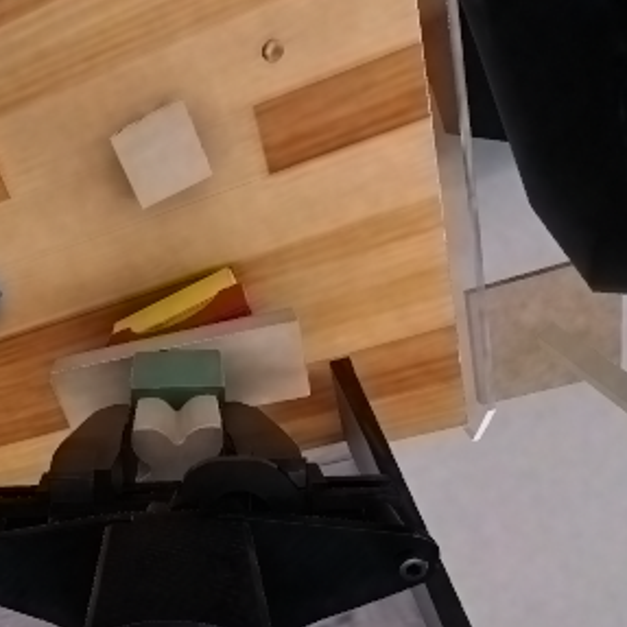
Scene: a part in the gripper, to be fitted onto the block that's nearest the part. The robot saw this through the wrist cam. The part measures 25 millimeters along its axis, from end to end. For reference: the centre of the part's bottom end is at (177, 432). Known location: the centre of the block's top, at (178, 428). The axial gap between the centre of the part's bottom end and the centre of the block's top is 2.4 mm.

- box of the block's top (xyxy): [129, 386, 225, 466]
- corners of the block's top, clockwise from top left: (129, 388), (225, 386), (225, 465), (136, 466)
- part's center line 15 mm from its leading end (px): (178, 453)
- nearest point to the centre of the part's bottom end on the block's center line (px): (178, 432)
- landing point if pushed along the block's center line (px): (177, 428)
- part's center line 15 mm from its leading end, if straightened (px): (177, 460)

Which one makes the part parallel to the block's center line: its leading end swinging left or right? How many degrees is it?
1° right

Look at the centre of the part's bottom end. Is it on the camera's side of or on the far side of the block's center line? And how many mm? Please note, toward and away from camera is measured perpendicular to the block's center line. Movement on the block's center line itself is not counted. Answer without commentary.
0.0 mm

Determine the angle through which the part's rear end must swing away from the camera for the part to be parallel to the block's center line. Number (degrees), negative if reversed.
10

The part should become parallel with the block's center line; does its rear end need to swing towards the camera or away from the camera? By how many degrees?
10° away
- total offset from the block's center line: 0.3 mm
